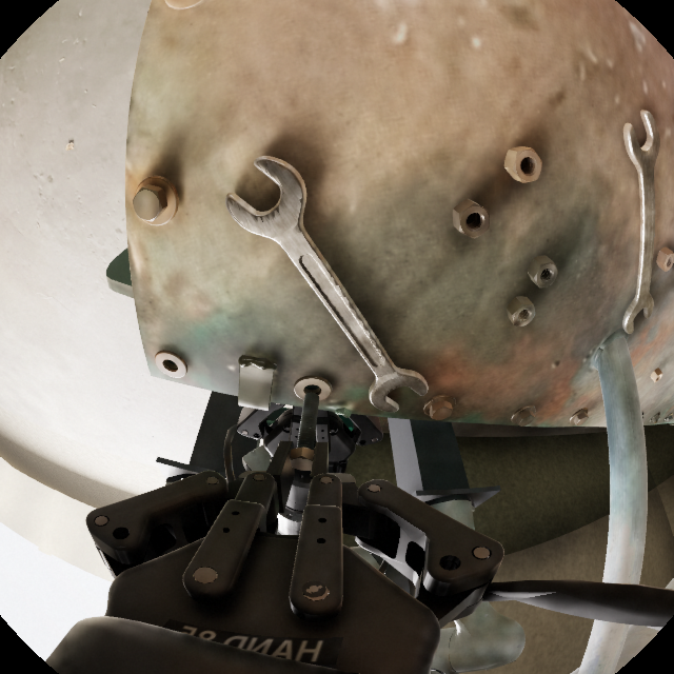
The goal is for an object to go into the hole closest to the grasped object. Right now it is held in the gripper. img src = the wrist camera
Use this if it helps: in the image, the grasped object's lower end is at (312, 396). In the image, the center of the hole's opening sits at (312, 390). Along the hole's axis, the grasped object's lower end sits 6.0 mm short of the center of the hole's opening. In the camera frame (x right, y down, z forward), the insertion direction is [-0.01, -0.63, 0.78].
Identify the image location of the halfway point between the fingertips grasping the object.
(305, 458)
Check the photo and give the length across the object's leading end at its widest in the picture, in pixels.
15
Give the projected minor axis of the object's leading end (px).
9
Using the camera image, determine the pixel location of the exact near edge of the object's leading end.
(312, 391)
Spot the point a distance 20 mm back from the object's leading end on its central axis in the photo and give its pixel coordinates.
(308, 423)
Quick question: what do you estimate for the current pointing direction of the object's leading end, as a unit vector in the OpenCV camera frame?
[0.05, -0.62, 0.78]
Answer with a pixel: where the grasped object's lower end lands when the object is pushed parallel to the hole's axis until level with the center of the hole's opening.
(312, 388)
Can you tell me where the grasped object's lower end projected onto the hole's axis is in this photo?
(312, 398)
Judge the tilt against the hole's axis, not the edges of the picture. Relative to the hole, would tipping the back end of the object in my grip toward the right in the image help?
Yes
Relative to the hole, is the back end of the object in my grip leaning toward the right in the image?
No
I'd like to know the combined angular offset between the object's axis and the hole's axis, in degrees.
3.5
